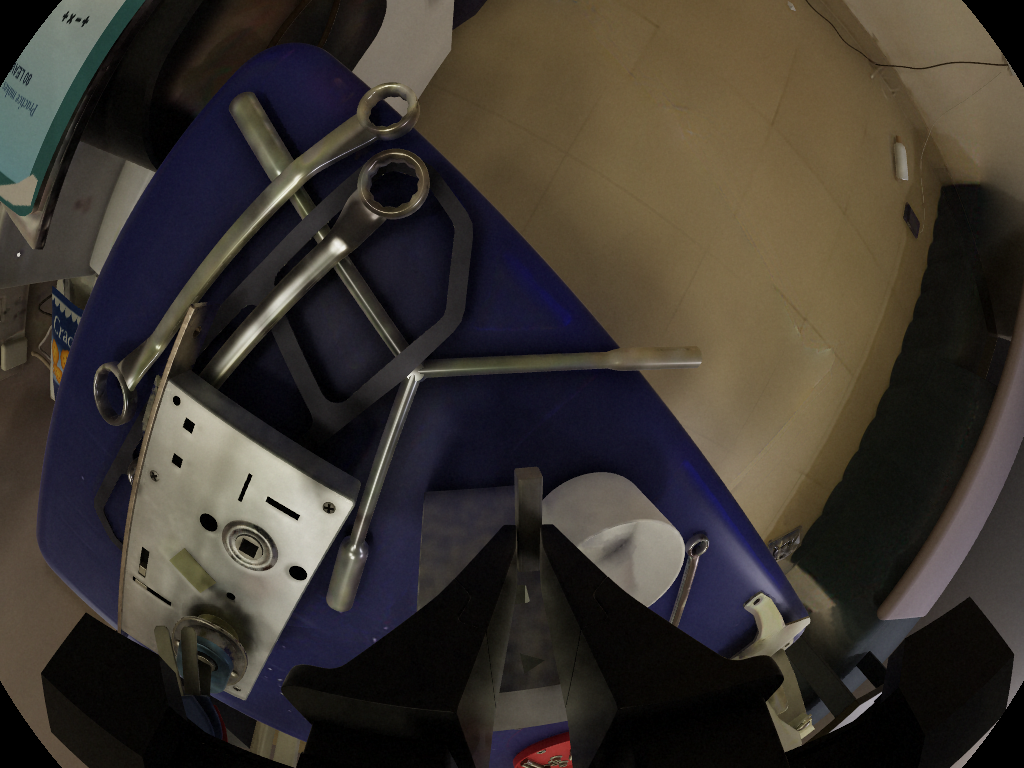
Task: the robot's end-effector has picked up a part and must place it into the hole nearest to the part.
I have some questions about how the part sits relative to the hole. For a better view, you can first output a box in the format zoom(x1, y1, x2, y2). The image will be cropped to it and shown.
zoom(430, 470, 590, 630)
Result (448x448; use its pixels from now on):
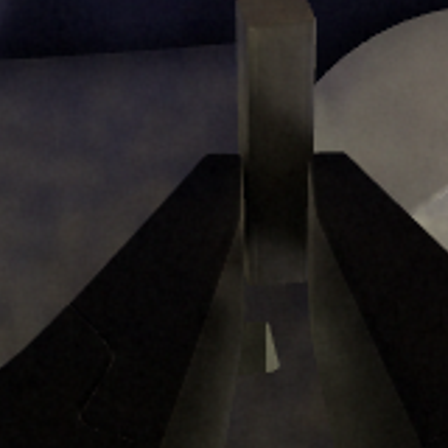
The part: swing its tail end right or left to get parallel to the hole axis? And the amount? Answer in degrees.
0.1° right
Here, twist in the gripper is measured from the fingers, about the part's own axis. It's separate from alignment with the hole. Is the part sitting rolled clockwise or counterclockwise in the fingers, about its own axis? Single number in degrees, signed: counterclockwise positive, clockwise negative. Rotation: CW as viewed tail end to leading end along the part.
9.0
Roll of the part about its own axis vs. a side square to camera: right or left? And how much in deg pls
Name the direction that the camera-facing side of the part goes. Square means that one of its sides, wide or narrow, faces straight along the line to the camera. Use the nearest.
10.2° right
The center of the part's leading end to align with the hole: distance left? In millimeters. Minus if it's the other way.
4
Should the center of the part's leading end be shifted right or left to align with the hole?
Left
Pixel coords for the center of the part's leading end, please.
(274, 266)
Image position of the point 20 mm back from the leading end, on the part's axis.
(275, 117)
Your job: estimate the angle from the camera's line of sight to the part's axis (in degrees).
50.9
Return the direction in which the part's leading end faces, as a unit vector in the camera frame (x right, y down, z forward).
[0.02, 0.97, 0.23]
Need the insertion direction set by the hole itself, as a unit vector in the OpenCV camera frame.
[0.02, 0.95, 0.31]
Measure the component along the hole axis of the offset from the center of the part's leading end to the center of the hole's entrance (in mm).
14
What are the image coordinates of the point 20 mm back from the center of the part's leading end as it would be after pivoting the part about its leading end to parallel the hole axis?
(275, 125)
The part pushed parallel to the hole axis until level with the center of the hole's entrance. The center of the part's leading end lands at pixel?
(274, 348)
